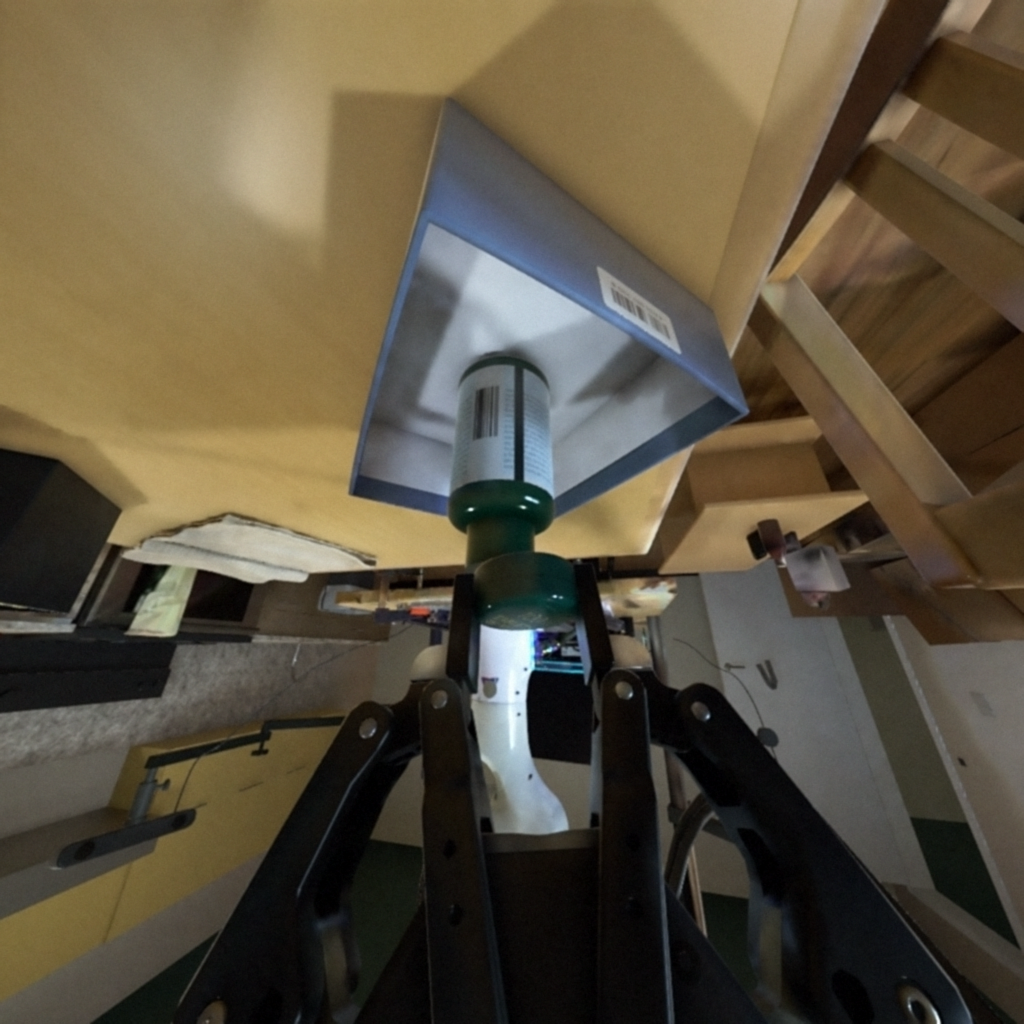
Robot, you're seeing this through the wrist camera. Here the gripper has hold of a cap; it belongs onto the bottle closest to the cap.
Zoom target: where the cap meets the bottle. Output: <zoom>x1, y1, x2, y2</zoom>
<zoom>390, 450, 640, 700</zoom>
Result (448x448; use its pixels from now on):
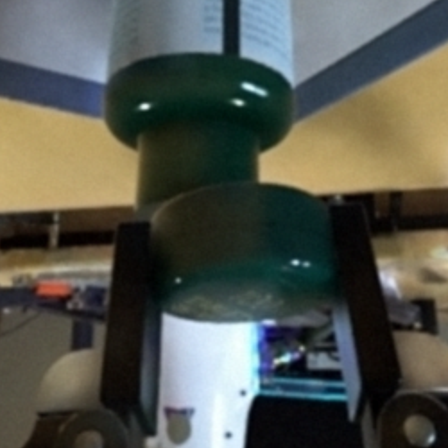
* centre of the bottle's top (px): x=197, y=215
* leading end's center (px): x=239, y=220
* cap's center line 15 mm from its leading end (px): x=244, y=287
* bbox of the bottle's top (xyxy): [133, 199, 260, 229]
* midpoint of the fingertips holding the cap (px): x=240, y=234
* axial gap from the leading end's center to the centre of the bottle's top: 4.0 mm
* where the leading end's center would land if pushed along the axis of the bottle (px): x=239, y=203
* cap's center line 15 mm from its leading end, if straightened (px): x=240, y=290
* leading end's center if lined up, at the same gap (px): x=196, y=232

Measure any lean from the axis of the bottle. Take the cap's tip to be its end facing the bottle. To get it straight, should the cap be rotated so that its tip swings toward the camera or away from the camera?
Toward the camera

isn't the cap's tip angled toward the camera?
no

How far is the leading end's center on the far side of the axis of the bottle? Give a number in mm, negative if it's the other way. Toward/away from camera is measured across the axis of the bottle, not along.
-12.7

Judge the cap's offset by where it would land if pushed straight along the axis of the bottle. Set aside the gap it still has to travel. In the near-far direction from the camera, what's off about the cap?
It's too near the camera.

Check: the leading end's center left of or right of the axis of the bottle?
right

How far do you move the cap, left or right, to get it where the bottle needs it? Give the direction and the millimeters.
10.0 mm left

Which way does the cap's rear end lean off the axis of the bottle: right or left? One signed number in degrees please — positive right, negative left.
3

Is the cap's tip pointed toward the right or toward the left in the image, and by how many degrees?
Toward the left, 3°

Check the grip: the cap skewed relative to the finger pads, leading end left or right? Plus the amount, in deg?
0 deg
